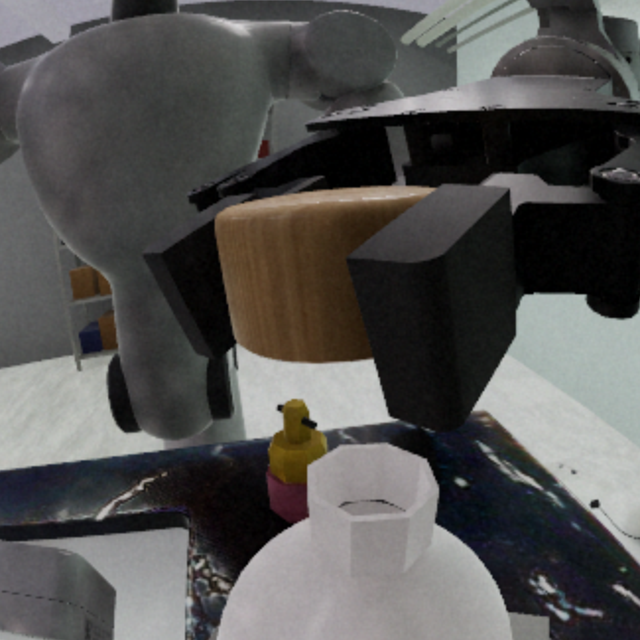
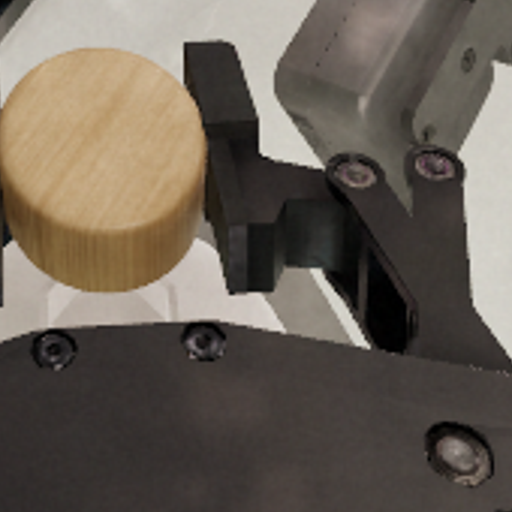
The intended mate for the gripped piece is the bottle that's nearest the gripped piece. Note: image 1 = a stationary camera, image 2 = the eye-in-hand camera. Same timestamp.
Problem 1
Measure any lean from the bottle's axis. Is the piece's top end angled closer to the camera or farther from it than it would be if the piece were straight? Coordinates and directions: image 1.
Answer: It's angled closer to the camera.

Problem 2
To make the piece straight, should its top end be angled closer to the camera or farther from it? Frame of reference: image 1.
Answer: It should be angled farther from the camera.

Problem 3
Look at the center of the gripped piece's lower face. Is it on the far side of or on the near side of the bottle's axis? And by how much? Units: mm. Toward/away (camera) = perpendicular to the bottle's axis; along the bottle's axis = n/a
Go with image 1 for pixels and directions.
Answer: 5.5 mm to the near side

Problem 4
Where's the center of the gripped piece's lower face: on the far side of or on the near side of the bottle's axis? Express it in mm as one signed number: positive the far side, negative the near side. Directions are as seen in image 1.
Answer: -5.5

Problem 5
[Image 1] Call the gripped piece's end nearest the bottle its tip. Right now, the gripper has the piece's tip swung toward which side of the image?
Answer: Right

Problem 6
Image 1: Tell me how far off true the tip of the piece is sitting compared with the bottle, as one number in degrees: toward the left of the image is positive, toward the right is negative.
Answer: -4°

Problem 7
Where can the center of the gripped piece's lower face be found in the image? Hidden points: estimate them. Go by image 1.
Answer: (343, 317)

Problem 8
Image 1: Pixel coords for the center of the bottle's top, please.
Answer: (371, 477)

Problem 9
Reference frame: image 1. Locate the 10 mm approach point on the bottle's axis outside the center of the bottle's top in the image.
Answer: (372, 429)

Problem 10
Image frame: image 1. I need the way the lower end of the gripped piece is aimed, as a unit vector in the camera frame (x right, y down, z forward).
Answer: [0.07, 0.83, 0.55]

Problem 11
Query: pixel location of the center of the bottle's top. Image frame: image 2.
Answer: (109, 318)

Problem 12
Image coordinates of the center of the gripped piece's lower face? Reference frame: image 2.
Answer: (101, 194)

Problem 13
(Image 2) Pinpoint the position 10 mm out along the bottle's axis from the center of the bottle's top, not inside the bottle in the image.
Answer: (108, 295)

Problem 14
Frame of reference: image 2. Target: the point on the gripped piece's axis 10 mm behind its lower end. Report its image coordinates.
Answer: (100, 156)

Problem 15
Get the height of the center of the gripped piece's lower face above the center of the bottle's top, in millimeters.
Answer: 30.5

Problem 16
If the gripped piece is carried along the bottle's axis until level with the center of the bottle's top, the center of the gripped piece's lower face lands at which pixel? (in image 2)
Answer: (106, 273)

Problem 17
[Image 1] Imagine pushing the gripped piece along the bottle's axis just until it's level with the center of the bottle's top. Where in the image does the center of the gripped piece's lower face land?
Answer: (345, 496)
